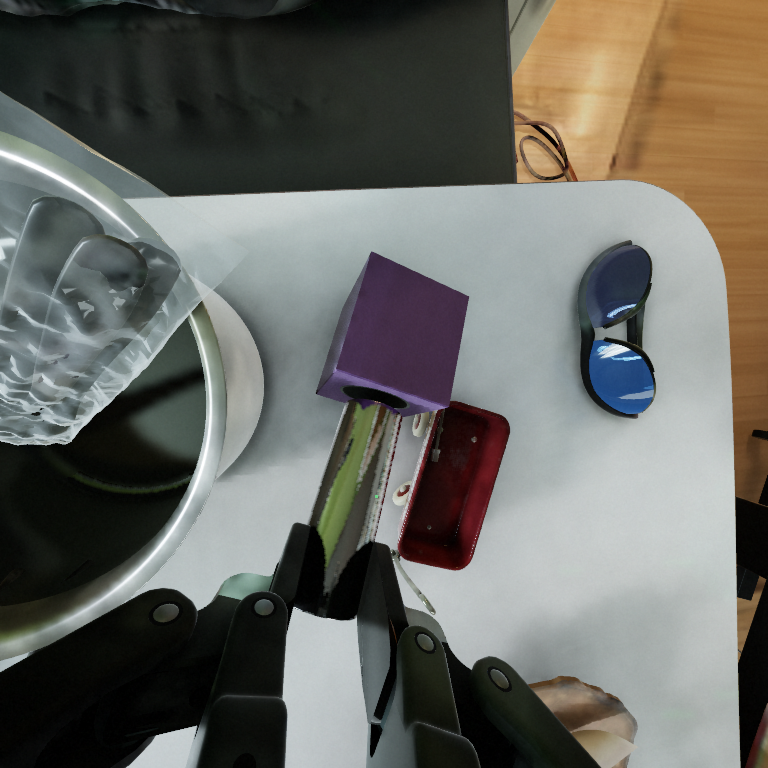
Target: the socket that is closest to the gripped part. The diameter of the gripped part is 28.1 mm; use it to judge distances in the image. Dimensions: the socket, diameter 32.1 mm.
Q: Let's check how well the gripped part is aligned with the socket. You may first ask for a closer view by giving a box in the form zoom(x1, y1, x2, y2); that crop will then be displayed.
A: zoom(250, 330, 590, 670)
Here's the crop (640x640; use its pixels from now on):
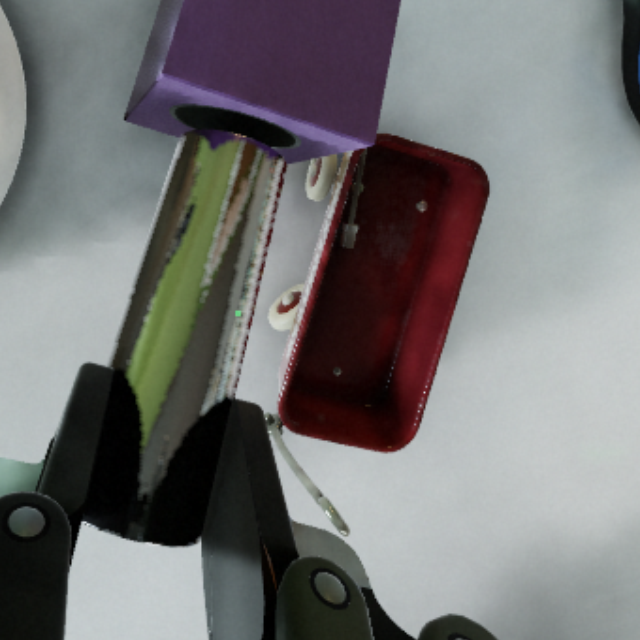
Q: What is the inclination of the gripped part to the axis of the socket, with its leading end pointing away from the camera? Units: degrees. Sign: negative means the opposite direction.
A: 10
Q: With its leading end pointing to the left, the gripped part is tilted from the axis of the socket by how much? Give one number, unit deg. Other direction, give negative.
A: -1
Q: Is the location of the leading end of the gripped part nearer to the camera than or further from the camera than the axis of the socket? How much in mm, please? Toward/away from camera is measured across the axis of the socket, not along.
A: nearer, 0.9 mm
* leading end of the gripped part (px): (233, 153)
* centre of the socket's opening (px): (234, 128)
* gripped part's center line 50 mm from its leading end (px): (174, 365)
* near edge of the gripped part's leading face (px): (238, 133)
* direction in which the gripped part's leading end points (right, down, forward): [0.24, -0.87, 0.43]
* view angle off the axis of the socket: 77°
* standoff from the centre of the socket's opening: 6.7 mm
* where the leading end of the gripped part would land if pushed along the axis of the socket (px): (239, 128)
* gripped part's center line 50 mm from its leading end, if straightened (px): (179, 363)
